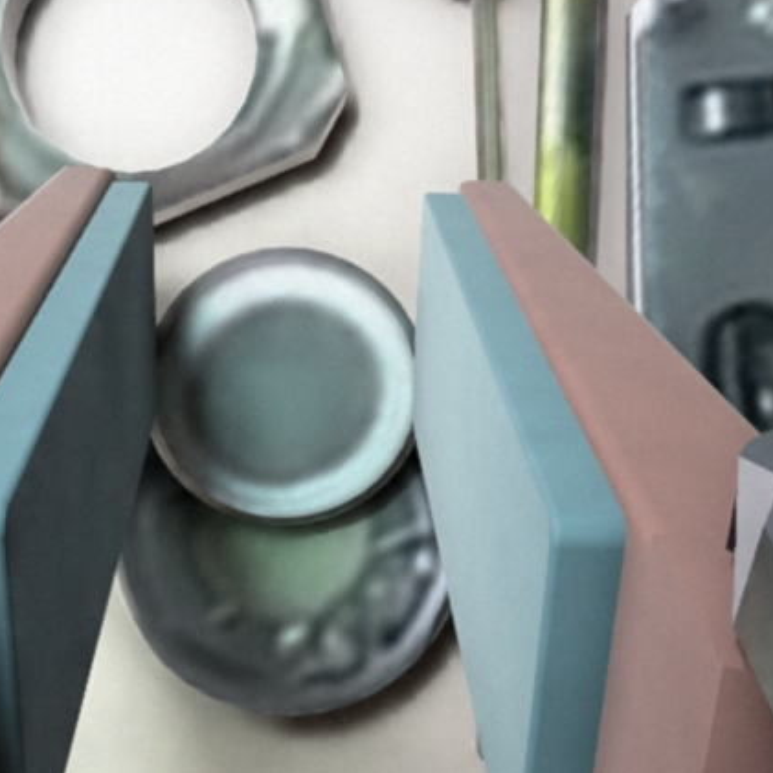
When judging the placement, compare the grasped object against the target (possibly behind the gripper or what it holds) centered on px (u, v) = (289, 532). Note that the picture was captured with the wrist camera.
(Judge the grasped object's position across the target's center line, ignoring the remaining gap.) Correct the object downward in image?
Yes
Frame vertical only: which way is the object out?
Toward the top
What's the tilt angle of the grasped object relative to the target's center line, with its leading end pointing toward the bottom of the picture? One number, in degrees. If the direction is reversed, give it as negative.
-13
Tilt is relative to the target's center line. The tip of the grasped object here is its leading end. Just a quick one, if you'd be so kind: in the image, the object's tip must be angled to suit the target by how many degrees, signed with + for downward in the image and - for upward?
+13°
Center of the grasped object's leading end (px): (285, 385)
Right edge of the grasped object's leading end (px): (424, 386)
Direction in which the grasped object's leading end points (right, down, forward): [-0.06, -0.24, 0.97]
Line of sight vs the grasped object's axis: 10 deg
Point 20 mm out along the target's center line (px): (289, 547)
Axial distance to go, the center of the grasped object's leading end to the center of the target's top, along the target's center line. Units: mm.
Unclear from nearly end-on: probably 1 to 14 mm. A look from the side would settle it.
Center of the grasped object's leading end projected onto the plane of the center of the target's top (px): (285, 387)
